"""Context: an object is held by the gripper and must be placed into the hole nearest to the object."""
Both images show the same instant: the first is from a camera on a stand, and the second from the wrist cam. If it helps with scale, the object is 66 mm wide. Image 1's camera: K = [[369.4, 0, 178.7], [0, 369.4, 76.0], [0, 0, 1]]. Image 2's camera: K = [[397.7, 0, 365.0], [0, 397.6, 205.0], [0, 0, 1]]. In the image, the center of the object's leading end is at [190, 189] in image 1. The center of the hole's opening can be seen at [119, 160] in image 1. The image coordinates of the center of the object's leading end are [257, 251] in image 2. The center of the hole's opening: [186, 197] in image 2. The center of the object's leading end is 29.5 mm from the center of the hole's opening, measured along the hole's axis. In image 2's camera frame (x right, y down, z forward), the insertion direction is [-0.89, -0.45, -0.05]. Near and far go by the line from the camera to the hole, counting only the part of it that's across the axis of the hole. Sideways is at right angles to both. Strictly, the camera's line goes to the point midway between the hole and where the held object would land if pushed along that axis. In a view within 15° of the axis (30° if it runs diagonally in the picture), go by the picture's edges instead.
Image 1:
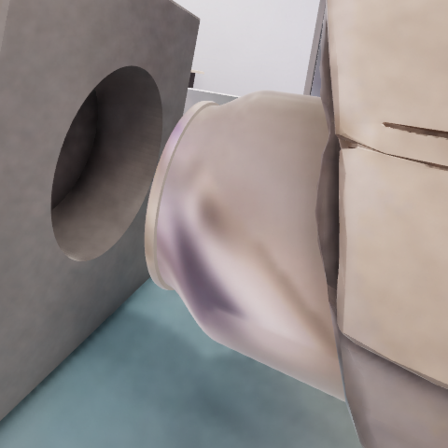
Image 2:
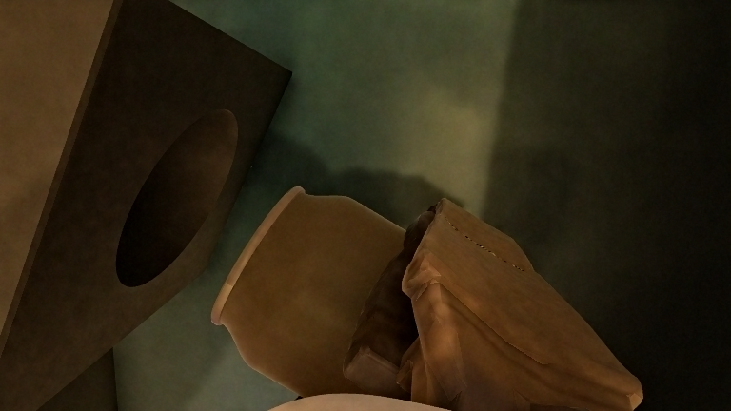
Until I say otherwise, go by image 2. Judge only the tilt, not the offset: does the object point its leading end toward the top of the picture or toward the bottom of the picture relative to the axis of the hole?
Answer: Up
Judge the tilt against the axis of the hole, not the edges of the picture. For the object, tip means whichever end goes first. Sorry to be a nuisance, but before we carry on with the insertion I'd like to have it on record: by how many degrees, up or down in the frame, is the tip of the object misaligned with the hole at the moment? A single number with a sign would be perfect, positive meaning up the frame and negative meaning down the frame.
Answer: +4°
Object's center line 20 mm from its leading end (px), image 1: [255, 207]
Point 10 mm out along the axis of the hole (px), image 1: [144, 167]
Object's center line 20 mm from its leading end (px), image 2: [306, 279]
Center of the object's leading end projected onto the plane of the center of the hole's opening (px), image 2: [180, 213]
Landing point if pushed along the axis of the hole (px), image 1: [109, 164]
